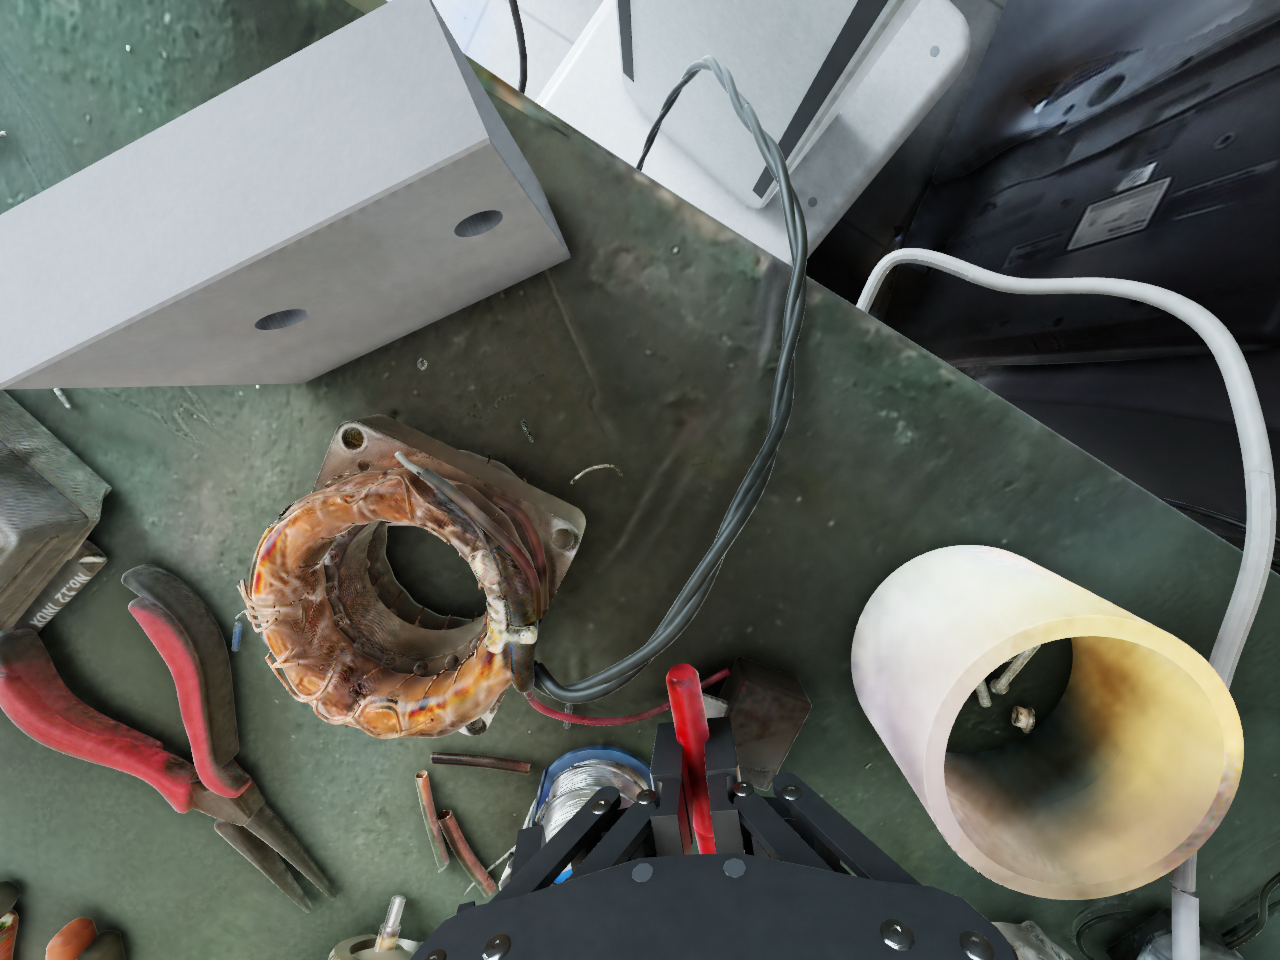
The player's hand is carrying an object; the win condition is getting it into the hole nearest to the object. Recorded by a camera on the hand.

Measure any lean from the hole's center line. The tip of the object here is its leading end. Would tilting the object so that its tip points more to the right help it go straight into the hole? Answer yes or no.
no
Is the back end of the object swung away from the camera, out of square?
Yes
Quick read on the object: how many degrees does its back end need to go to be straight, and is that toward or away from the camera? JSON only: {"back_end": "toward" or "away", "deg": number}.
{"back_end": "toward", "deg": 5}
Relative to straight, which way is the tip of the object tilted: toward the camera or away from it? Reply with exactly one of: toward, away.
toward
